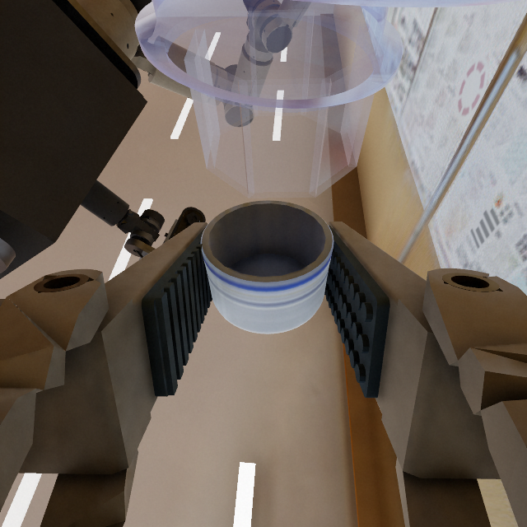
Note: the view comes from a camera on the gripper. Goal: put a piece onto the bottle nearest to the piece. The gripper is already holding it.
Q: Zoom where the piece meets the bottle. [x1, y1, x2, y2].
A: [170, 40, 450, 320]
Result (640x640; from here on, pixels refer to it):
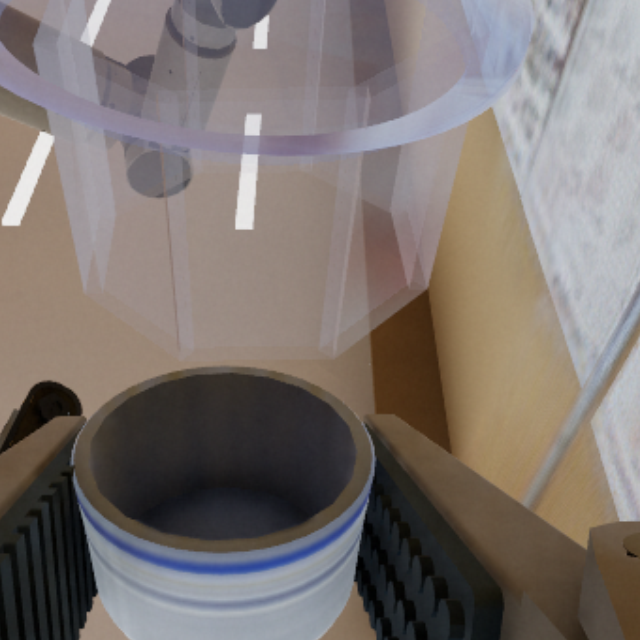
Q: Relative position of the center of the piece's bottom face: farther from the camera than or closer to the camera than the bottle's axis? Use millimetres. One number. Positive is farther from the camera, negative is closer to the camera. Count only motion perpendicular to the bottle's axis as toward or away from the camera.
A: 2
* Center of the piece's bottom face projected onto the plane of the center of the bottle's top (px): (216, 236)
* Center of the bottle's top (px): (255, 249)
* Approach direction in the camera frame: [-0.03, -0.59, -0.80]
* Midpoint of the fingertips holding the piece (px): (224, 489)
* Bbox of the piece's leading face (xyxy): [70, 364, 374, 556]
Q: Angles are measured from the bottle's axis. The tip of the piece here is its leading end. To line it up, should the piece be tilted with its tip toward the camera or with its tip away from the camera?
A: Tilt it 11° with its tip toward the camera.
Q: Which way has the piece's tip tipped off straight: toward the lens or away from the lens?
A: Away from the lens, by 11°.
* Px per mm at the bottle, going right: 12.3
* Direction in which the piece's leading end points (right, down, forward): [-0.02, -0.73, -0.68]
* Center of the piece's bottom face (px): (222, 445)
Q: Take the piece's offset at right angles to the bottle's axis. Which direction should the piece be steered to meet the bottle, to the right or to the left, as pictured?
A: It should be steered to the right.
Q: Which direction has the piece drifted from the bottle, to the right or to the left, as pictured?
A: It has drifted to the left.
